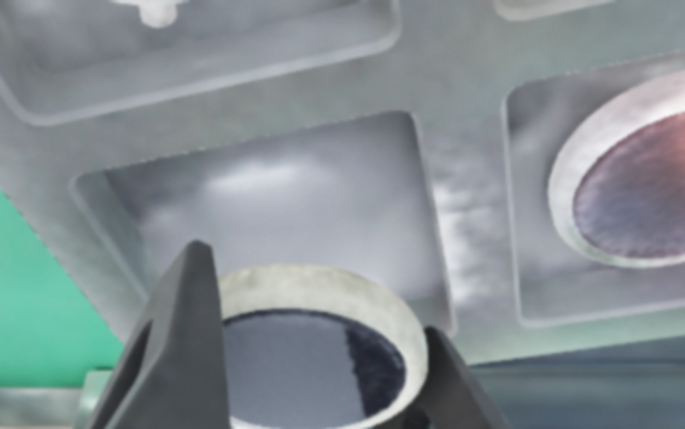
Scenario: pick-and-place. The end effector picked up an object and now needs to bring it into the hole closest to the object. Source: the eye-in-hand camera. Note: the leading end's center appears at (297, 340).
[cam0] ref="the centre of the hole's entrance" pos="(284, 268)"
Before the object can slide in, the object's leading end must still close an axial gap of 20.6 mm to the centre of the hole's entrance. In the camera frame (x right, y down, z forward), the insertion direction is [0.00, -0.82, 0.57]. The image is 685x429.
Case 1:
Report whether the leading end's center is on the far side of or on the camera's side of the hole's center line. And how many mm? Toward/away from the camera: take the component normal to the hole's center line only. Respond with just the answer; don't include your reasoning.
camera's side, 4.6 mm
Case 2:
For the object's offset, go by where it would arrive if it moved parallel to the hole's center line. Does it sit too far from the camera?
No.
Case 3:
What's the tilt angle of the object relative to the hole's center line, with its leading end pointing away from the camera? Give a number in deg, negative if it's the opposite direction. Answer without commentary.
1
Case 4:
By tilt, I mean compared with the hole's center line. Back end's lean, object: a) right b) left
b
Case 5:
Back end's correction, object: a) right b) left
a
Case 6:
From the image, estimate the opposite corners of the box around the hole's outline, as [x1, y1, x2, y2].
[61, 106, 458, 376]
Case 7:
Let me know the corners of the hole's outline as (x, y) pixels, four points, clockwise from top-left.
(61, 178), (415, 106), (458, 338), (197, 376)
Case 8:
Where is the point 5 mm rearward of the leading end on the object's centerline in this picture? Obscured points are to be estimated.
(296, 363)
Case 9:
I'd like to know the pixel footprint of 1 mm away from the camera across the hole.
3.3
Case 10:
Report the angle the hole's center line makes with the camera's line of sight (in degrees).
50°
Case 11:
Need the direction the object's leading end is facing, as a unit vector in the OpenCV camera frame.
[0.04, -0.81, 0.59]
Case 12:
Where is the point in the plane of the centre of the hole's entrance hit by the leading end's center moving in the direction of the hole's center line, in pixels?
(298, 253)
